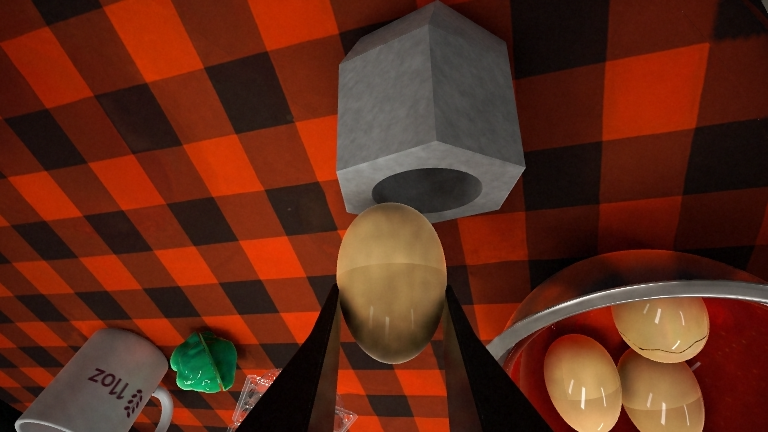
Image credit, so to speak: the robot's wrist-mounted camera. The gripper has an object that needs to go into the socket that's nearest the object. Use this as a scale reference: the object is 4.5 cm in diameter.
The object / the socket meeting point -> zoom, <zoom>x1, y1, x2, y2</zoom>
<zoom>270, 120, 580, 430</zoom>
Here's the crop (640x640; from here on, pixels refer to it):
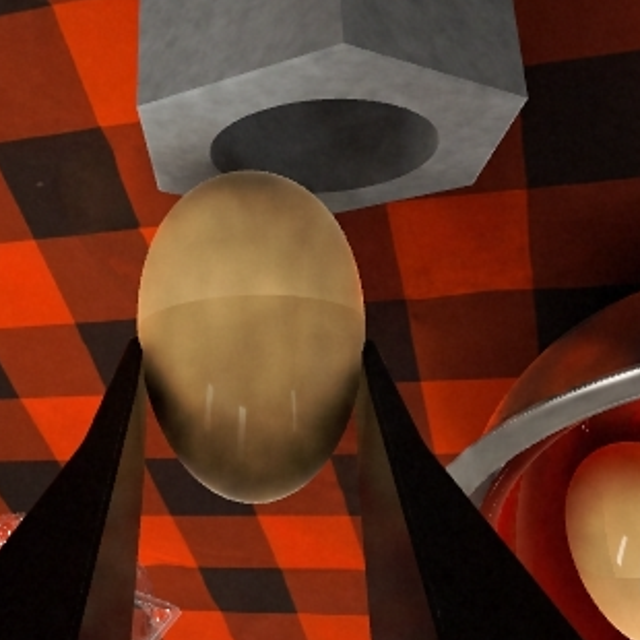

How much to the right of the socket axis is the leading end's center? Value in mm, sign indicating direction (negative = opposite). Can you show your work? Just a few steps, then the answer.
Leading end at (246, 177), socket at (323, 151)
Gap along the axis ≈ 1.6 mm
Pushed straight in, it lands at (246, 170)
Its miss has a component of 77.7 px to the left
Scale that way ≈ 4.82 px/mm
Offset = 77.7 / 4.82 = 16.1 mm
Answer: -16.1

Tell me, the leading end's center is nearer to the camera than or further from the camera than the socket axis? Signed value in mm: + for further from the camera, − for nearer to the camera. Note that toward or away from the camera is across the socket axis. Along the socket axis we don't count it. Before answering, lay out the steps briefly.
Leading end at (246, 177), socket at (323, 151)
Gap along the axis ≈ 1.6 mm
Pushed straight in, it lands at (246, 170)
Its miss has a component of 15.1 px further from the camera
Scale that way ≈ 1.92 px/mm
Offset = 15.1 / 1.92 = 7.9 mm
Answer: 7.9

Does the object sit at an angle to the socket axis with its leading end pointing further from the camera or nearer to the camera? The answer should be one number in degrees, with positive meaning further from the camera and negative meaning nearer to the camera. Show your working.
If it were straight, the object would be seen about 68° from end-on
It's seen about 68° from end-on
Its back end leans 68 - 68 = 0°
Answer: 0

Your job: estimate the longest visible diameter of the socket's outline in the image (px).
230

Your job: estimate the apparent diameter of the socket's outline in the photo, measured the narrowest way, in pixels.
93

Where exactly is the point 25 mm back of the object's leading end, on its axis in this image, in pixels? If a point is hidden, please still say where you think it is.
(249, 292)

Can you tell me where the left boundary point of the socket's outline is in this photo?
(209, 156)

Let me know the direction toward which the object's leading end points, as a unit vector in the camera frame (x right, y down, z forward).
[-0.03, -0.94, 0.35]

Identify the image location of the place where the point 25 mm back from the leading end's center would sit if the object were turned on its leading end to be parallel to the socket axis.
(248, 291)

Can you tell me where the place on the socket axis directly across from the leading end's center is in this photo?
(323, 159)
